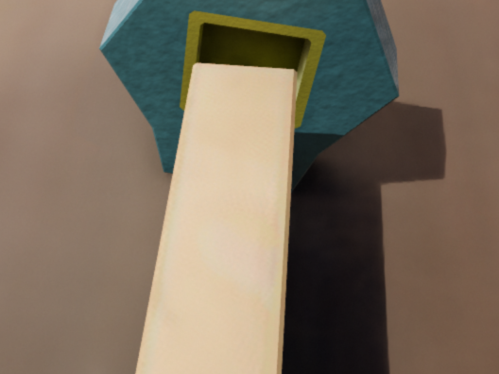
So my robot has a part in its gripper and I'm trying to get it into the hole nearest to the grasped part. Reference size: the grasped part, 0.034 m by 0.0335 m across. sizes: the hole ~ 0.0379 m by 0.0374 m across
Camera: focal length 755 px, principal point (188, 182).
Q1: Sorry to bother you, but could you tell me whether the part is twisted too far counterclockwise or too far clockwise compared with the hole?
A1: Counterclockwise
